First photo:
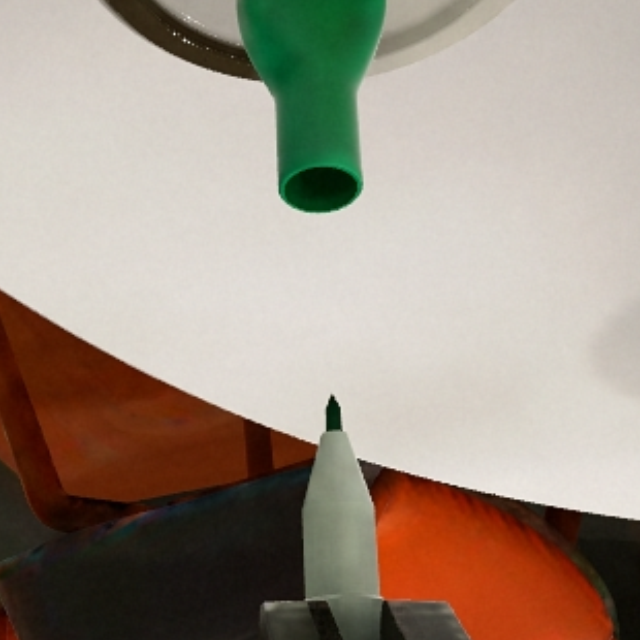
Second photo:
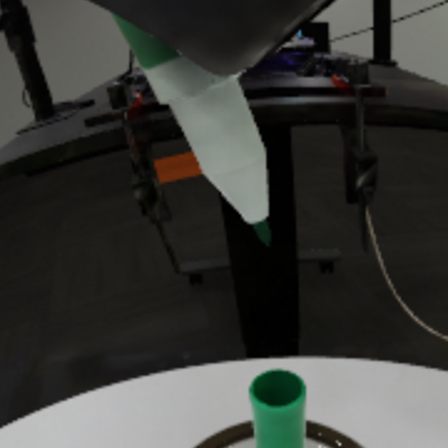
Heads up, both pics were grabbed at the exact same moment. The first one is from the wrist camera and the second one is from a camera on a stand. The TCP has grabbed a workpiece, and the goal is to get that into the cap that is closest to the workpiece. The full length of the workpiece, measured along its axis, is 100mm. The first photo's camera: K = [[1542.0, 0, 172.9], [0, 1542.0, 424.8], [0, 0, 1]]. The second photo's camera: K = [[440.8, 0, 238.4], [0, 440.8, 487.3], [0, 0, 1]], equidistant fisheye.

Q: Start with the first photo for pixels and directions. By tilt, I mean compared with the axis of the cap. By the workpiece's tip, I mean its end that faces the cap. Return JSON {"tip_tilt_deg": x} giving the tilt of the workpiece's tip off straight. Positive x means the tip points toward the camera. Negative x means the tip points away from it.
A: {"tip_tilt_deg": 14}
